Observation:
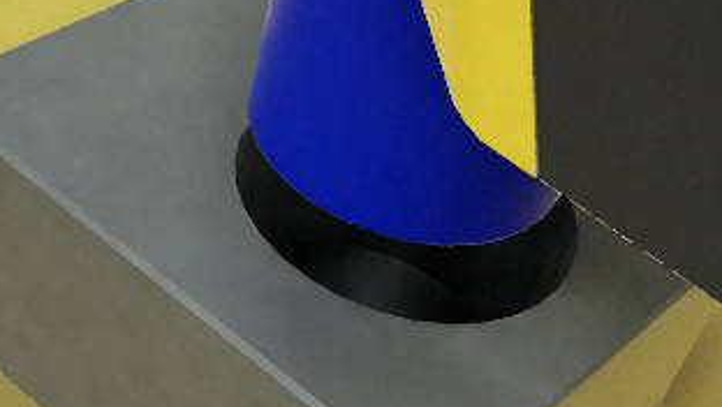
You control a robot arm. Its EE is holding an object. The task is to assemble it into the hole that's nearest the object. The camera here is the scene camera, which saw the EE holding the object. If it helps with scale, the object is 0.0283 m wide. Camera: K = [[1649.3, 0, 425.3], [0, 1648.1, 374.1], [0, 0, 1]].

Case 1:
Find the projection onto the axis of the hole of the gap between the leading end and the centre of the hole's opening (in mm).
4.9 mm
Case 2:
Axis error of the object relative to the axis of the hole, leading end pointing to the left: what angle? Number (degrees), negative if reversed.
-1
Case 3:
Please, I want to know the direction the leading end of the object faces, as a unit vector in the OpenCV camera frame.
[-0.25, 0.68, 0.69]
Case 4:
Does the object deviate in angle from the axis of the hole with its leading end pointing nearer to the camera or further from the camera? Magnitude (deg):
Nearer, 1 degree
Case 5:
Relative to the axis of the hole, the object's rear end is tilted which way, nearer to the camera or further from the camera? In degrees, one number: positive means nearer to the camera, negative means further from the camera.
-1
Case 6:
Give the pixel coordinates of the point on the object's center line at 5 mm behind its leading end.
[421, 93]
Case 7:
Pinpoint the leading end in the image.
[406, 139]
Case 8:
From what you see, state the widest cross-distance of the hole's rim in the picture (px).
355 px
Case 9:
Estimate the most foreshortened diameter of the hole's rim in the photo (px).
223 px
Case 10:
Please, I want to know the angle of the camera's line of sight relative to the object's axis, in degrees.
54 degrees
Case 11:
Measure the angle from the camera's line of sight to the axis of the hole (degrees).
51 degrees
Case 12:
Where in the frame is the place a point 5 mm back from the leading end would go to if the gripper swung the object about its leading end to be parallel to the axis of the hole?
[422, 94]
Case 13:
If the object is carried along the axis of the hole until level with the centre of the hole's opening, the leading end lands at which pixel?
[392, 181]
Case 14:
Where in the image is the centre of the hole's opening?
[410, 194]
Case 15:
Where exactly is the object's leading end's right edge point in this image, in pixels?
[561, 191]
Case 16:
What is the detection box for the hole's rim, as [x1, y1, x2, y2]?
[235, 81, 577, 324]
